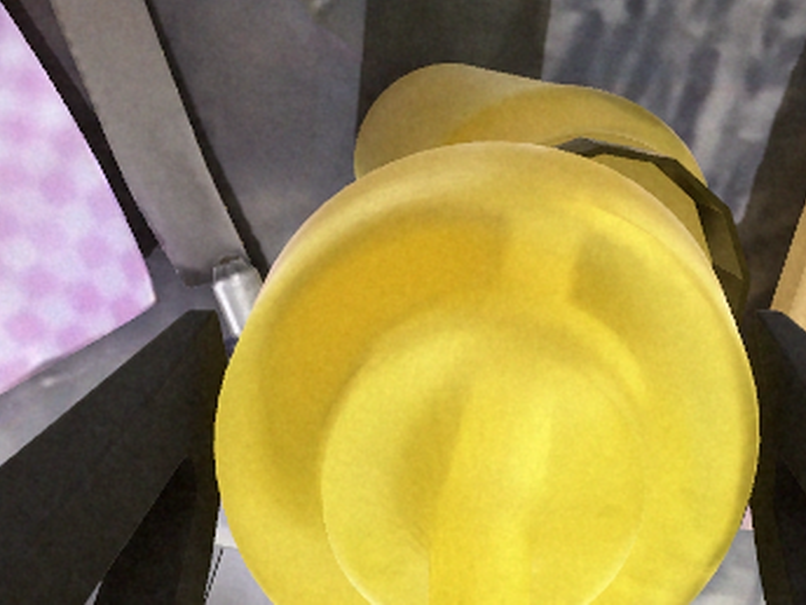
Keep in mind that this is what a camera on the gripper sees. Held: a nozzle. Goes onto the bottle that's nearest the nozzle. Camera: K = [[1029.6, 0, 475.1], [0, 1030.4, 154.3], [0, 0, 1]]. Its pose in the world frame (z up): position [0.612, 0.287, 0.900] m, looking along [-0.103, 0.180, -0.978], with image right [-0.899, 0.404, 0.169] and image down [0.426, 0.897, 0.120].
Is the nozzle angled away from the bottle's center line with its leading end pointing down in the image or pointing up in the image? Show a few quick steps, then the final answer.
Leading end at (486, 382)
30 mm back along its center line: (481, 563)
If it were straight, that would be at (552, 505)
The difference has a component of 57.9 px down in the image
At about 11.5 px/mm, that's 57.9 / 11.5 = 5.0 mm
Its rear end leans asin(5.0 / 30) = 10° that way, so its leading end points up in the image
=> Up
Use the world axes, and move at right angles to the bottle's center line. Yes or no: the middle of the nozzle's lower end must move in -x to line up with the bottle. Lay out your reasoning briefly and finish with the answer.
Move right ≈ 30.8 mm, along [-0.91, 0.41, 0.00]
Move down in the image ≈ 5.4 mm, along [0.41, 0.91, 0.00]
x: 30.8 × -0.91 + 5.4 × 0.41 = -25.8 mm
=> Yes
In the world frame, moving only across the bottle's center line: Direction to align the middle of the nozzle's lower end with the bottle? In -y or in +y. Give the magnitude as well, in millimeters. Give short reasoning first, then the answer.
Move right ≈ 30.8 mm, along [-0.91, 0.41, 0.00]
Move down in the image ≈ 5.4 mm, along [0.41, 0.91, 0.00]
y: 30.8 × 0.41 + 5.4 × 0.91 = 17.5 mm
=> 17.5 mm +y
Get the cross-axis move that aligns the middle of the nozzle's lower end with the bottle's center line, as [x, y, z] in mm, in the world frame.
[-25.8, 17.6, 0.0]
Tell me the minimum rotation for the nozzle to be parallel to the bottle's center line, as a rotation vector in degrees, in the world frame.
[4, -14, 0]
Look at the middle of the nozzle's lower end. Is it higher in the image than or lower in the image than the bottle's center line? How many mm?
5.4 mm higher
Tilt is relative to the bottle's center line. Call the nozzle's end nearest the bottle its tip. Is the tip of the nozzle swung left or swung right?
It's swung right.
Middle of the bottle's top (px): (610, 295)
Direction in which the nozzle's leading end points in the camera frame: [0.03, -0.29, 0.96]
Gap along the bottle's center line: 53.9 mm
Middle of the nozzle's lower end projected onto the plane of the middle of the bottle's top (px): (427, 270)
